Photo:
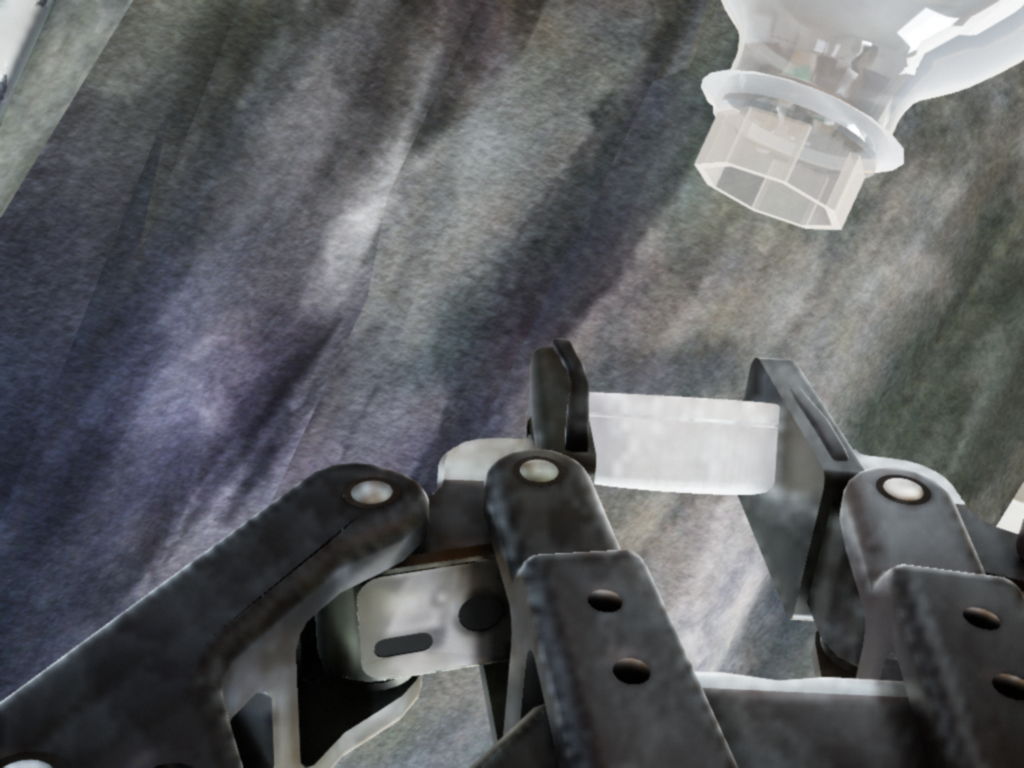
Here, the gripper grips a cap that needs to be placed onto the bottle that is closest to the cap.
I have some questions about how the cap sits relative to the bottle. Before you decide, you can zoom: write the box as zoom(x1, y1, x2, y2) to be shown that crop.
zoom(464, 50, 1024, 610)
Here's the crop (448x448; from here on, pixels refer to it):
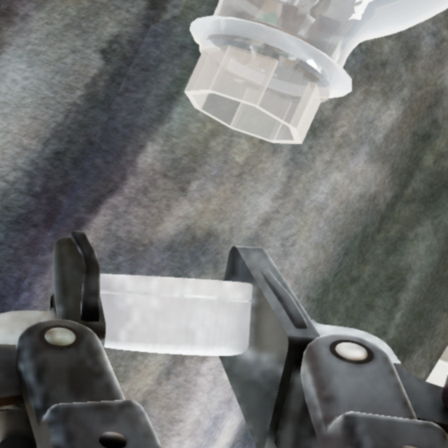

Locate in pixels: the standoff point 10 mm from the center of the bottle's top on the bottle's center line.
(220, 167)

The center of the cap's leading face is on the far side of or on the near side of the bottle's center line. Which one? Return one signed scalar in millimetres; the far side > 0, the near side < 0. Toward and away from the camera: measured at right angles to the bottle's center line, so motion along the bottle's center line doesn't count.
-7.5

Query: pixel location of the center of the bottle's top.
(243, 117)

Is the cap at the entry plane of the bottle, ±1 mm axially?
no

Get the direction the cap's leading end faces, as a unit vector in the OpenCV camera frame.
[0.06, -1.00, 0.02]

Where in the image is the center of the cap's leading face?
(168, 278)

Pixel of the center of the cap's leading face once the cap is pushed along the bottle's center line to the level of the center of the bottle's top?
(246, 107)

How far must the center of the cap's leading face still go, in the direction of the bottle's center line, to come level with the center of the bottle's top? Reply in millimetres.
32.9 mm

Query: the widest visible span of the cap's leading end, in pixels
166

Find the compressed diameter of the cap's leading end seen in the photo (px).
3

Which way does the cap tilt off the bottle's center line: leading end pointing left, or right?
left

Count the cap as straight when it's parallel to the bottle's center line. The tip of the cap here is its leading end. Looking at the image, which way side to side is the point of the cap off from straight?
Left
